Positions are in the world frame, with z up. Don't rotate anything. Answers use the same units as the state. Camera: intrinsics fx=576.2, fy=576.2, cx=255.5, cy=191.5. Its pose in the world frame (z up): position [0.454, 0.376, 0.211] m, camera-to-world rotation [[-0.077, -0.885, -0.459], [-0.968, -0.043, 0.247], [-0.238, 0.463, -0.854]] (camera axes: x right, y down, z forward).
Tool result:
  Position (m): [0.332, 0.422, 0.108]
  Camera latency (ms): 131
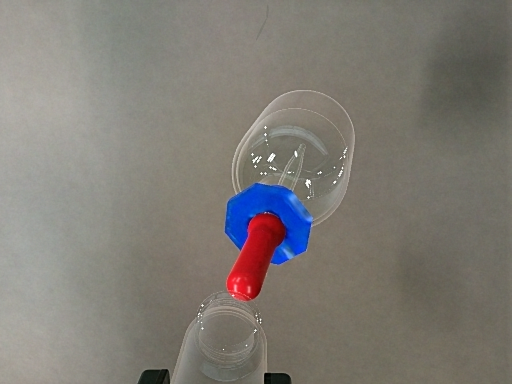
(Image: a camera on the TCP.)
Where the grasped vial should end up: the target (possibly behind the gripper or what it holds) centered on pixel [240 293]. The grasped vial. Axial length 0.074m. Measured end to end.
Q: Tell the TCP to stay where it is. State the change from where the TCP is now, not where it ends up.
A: [0.000, 0.000, 0.000]
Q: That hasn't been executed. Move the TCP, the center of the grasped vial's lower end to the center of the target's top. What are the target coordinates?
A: [0.340, 0.419, 0.102]
